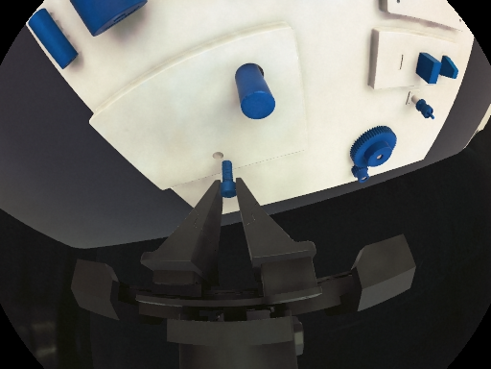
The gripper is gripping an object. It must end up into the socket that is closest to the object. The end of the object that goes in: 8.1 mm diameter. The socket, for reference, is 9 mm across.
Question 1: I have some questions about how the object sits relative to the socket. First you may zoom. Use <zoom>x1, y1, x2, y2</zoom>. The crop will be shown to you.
<zoom>180, 120, 280, 220</zoom>
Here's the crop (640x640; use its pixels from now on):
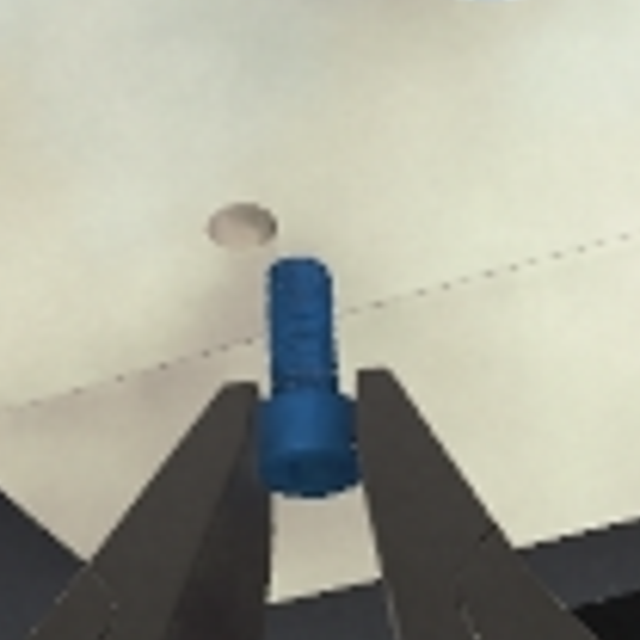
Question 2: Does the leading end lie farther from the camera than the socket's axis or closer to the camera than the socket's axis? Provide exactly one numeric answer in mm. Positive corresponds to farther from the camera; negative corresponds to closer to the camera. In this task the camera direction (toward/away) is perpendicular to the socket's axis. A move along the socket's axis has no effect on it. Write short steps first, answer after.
Leading end at (299, 274), socket at (241, 229)
Gap along the axis ≈ 10.3 mm
Pushed straight in, it lands at (295, 213)
Its miss has a component of 12.9 px closer to the camera
Scale that way ≈ 5.26 px/mm
Offset = 12.9 / 5.26 = 2.5 mm
Final answer: -2.5
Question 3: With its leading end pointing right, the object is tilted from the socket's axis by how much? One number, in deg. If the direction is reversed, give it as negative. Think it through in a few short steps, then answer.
Leading end at (299, 274)
20 mm back along its center line: (309, 413)
If it were straight, that would be at (309, 408)
The difference has a component of 0.0 px right
At about 8.76 px/mm, that's 0.0 / 8.76 = 0.0 mm
Its rear end leans asin(0.0 / 20) = 0° that way
Final answer: 0
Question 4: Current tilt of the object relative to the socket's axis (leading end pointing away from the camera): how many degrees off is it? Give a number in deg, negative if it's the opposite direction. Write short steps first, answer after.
If it were straight, the object would be seen about 50° from end-on
It's seen about 53° from end-on
Its rear end leans 53 - 50 = 3° farther from the camera, so its leading end points closer to the camera
Final answer: -3
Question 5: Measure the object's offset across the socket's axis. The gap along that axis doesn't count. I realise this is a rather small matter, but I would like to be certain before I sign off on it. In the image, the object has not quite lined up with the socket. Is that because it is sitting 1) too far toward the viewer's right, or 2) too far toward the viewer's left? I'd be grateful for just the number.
1
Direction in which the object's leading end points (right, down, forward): [-0.11, -0.86, 0.50]
